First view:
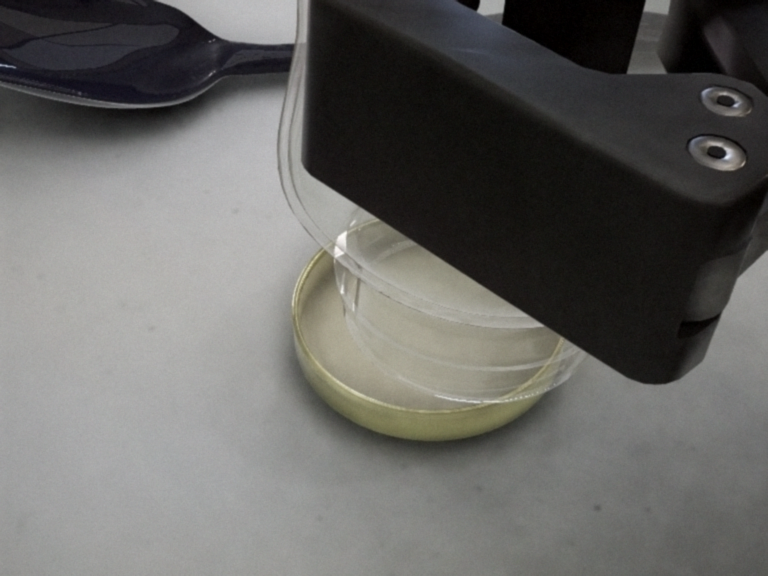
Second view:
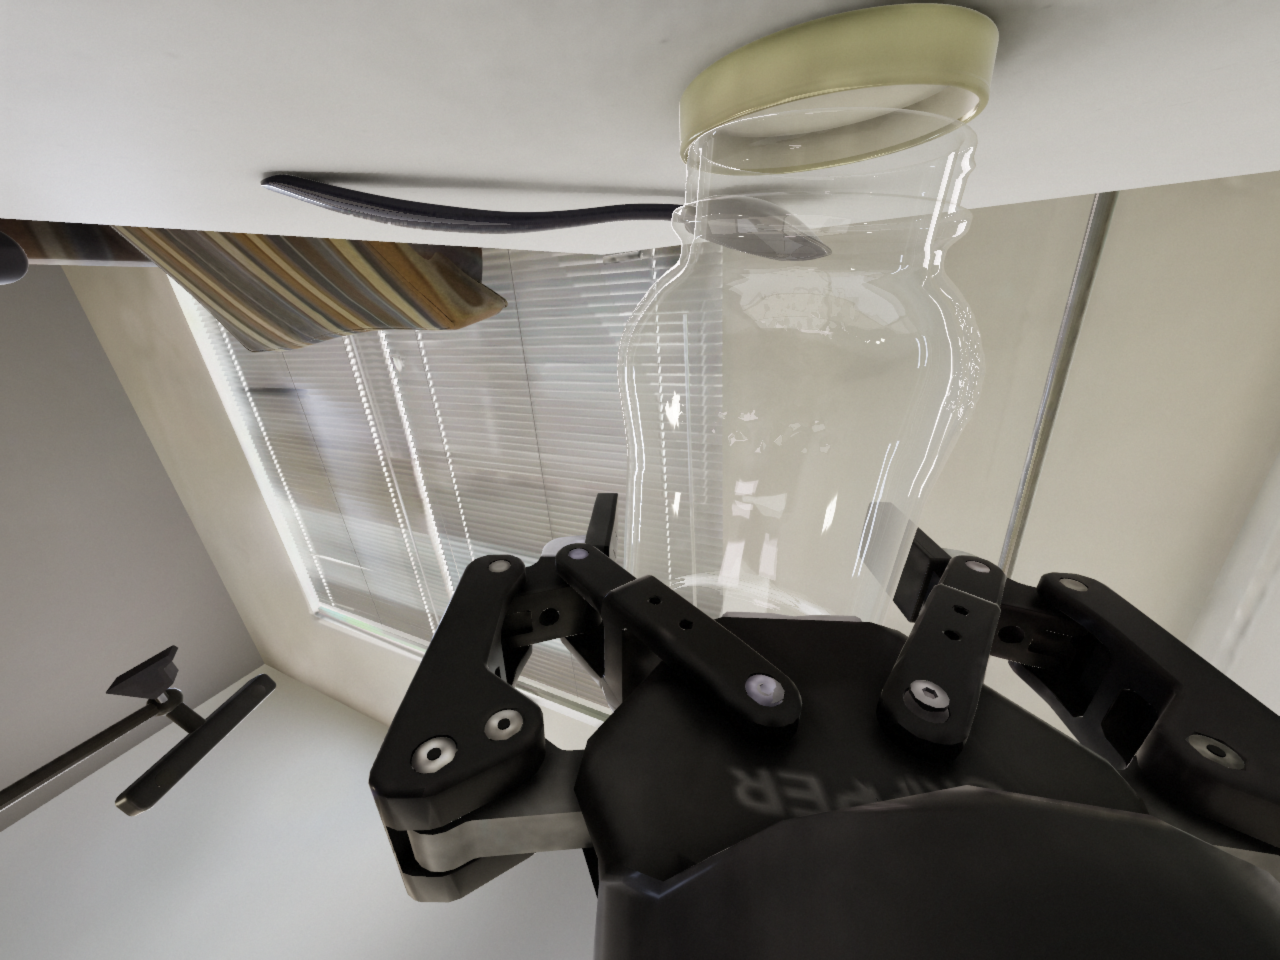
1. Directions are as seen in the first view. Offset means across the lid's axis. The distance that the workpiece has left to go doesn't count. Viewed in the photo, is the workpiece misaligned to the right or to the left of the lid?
Right
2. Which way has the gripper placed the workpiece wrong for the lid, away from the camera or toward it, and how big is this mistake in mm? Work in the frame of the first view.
Toward the camera, 5.9 mm.
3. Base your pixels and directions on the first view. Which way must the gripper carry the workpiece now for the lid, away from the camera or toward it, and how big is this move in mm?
Away from the camera, 5.9 mm.
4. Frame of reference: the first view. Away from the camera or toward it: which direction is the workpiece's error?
Toward the camera.
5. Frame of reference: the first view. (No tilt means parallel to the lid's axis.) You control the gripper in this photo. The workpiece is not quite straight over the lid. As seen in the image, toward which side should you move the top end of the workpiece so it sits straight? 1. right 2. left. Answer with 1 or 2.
2
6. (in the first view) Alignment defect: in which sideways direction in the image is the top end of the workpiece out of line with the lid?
Right
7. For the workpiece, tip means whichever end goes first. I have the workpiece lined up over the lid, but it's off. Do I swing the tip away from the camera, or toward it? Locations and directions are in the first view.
Away from the camera.
